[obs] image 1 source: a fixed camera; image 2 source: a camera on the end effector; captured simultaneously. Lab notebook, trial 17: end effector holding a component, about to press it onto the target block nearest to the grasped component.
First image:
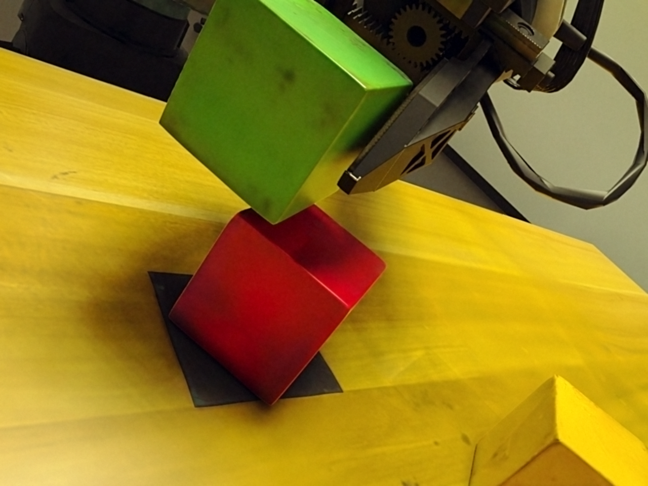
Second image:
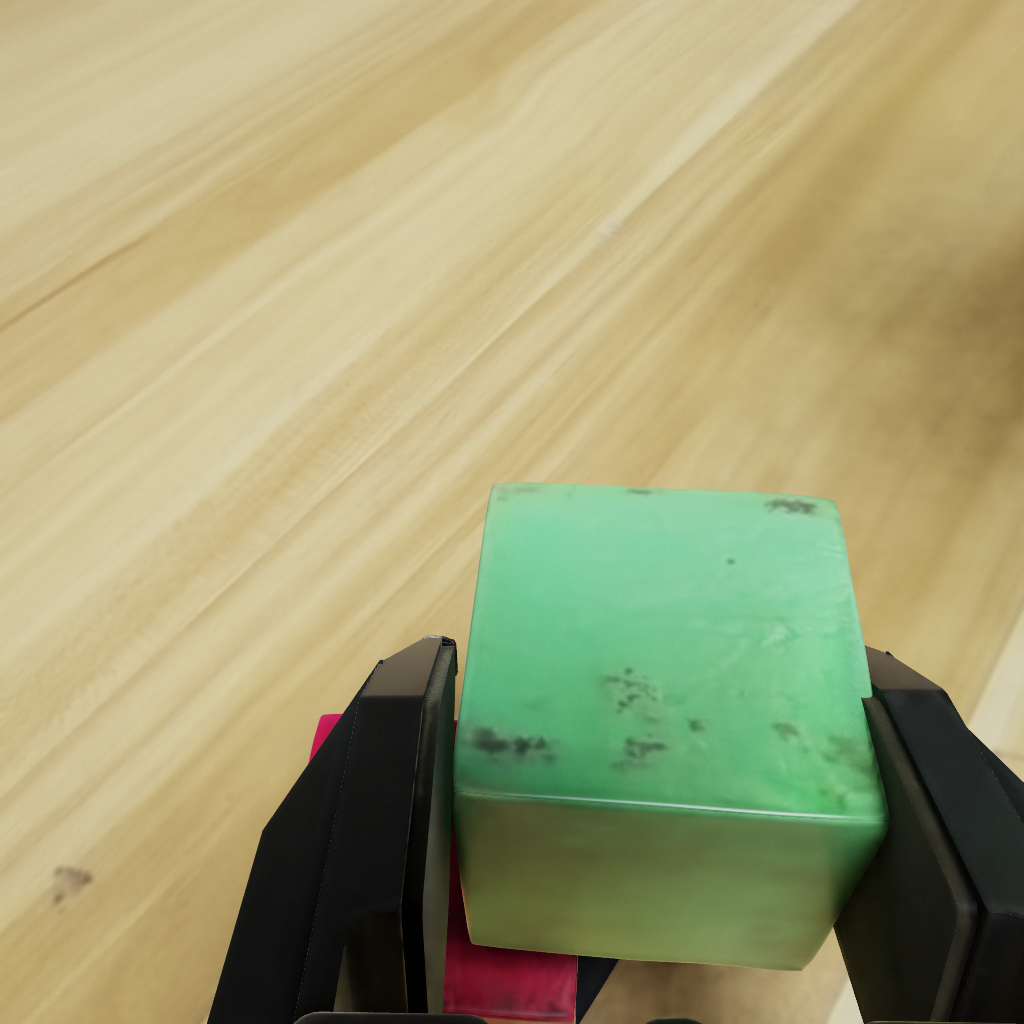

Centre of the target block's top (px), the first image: (319, 239)
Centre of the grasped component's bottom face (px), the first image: (255, 161)
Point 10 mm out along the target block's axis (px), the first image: (339, 212)
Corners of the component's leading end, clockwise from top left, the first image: (154, 123), (242, 110), (337, 192), (272, 227)
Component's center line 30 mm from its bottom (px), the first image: (312, 67)
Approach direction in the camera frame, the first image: [-0.54, 0.73, 0.42]
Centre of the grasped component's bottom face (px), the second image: (636, 803)
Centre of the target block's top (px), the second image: (434, 850)
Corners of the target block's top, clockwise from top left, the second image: (316, 708), (583, 724), (577, 1022), (256, 999)
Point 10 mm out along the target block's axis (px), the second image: (429, 821)
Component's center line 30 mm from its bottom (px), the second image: (658, 674)
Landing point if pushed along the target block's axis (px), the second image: (631, 826)
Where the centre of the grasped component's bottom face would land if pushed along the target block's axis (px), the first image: (241, 183)

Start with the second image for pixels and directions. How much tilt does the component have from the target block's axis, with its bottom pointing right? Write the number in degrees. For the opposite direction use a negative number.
1

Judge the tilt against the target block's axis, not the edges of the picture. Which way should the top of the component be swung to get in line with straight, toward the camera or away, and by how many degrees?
Toward the camera, 4°

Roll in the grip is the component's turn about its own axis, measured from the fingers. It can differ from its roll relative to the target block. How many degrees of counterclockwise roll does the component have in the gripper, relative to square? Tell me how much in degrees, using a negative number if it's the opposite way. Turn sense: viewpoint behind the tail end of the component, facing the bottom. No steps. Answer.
-3

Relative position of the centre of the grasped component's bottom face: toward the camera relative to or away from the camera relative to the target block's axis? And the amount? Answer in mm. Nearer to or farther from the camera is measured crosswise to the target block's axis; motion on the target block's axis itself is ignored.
Away, 5 mm

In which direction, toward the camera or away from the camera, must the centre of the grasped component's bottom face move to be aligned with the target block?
Toward

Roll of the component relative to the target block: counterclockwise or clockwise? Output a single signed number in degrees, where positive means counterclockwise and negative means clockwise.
-1

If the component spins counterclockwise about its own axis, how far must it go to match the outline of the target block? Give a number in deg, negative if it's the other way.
1

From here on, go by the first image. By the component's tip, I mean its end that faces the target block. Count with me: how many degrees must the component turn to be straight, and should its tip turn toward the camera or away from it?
4 degrees, toward the camera.

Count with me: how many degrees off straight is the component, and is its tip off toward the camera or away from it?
4 degrees, away from the camera.

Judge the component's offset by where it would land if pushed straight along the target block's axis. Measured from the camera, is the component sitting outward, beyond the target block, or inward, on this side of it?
Outward

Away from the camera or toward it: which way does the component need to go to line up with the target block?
toward
